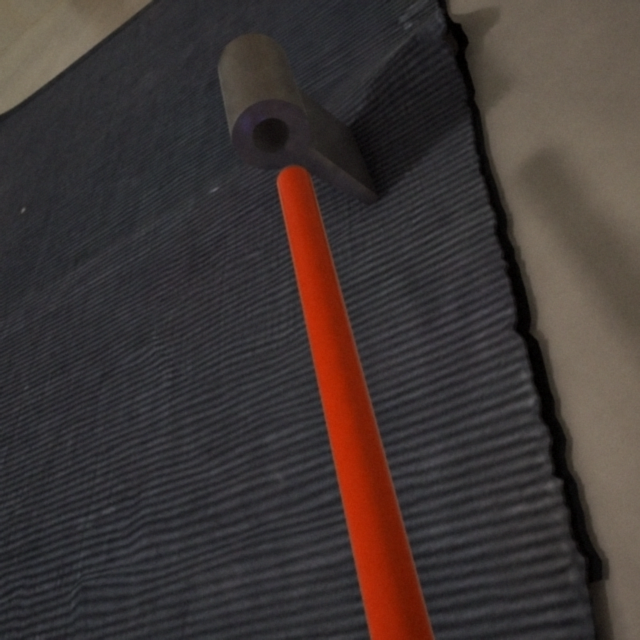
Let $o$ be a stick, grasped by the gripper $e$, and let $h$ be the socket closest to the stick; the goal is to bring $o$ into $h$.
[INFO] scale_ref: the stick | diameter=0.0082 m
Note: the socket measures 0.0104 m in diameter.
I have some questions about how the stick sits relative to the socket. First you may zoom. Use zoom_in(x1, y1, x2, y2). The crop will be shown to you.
zoom_in(160, 20, 420, 280)
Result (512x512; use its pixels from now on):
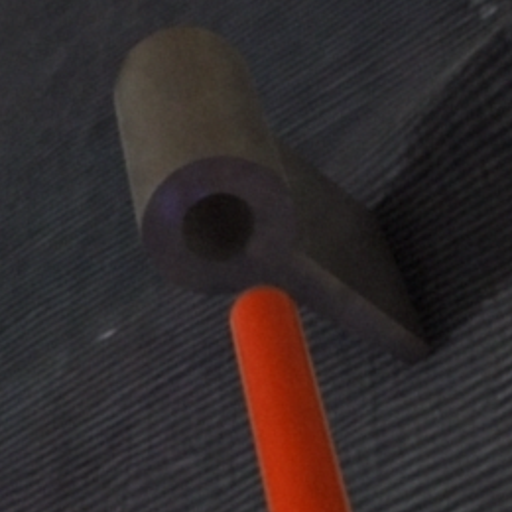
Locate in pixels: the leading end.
x=263, y=314
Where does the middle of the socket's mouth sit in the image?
x=219, y=228
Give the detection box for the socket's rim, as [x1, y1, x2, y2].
[181, 193, 257, 261]
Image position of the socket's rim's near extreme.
x=210, y=194
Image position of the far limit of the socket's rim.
x=228, y=260
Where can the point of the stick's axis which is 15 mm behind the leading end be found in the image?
x=280, y=389
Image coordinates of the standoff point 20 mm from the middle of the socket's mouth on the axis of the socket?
x=241, y=310
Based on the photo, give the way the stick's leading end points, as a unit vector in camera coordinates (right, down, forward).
[-0.16, -0.69, 0.71]
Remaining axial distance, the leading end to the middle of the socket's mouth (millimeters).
28 mm
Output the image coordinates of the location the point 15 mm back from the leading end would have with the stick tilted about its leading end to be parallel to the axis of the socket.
x=284, y=389
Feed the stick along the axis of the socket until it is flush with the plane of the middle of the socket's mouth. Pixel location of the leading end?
x=229, y=195
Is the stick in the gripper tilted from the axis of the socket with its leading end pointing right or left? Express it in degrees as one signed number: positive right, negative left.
1
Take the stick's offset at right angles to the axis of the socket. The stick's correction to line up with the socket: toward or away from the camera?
Away
